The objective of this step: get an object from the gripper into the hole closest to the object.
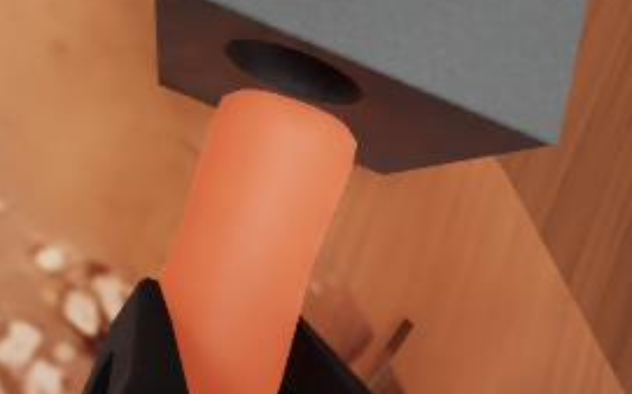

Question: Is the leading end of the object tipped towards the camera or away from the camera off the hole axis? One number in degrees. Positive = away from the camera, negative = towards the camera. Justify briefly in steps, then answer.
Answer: If it were straight, the object would be seen about 77° from end-on
It's seen about 77° from end-on
Its rear end leans 77 - 77 = 0°
Final answer: 0
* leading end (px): (291, 113)
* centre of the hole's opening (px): (292, 74)
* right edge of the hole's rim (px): (362, 100)
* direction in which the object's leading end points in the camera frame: [0.32, -0.90, 0.31]
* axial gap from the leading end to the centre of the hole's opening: 8.7 mm
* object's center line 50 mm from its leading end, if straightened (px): (209, 335)
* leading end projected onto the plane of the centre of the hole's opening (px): (303, 80)
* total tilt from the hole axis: 1°
